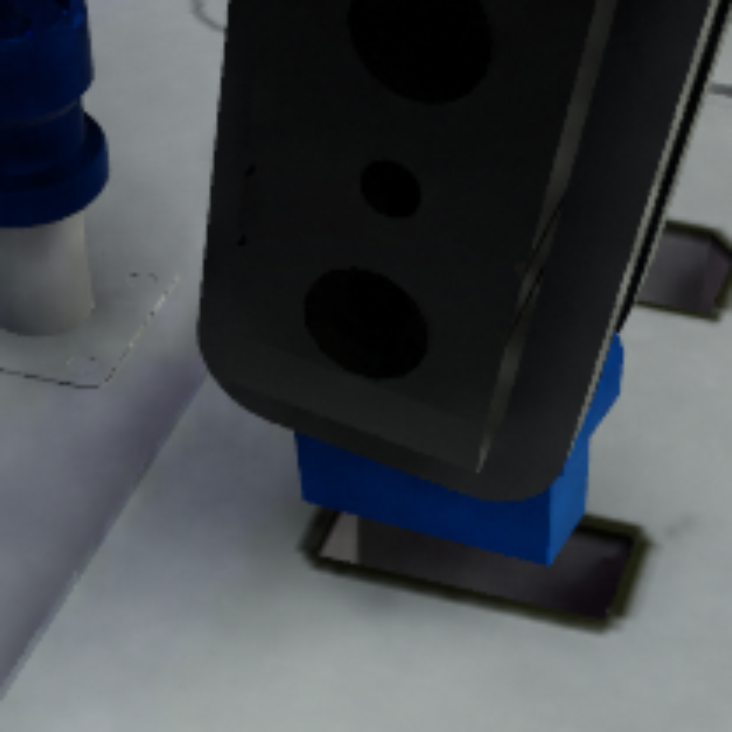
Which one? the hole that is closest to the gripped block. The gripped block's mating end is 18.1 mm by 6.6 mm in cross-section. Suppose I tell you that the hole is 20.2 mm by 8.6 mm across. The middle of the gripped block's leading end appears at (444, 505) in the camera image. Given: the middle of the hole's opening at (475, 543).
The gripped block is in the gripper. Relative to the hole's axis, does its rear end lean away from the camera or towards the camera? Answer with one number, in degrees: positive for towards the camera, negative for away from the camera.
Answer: -2.2

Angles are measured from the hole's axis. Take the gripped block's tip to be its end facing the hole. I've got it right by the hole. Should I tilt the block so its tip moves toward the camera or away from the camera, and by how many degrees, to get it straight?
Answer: Tip away from the camera, 2.2°

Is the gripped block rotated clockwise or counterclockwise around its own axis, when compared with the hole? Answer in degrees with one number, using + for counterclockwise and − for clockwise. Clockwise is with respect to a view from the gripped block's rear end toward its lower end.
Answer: -7.0

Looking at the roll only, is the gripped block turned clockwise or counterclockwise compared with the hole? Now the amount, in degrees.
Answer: Clockwise, 7.0°

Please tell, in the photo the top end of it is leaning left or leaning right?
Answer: left

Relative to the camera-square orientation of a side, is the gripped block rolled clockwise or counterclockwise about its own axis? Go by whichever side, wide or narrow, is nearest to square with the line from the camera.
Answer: Clockwise
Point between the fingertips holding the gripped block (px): (448, 249)
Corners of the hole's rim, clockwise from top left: (353, 473), (634, 535), (606, 618), (313, 552)
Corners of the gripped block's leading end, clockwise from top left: (343, 446), (587, 509), (552, 568), (301, 501)
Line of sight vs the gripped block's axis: 50.9°
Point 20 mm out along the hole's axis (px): (487, 297)
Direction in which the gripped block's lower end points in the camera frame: [-0.02, 0.69, 0.72]
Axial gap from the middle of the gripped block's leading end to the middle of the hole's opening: 3.5 mm
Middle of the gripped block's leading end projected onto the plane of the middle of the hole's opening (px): (443, 544)
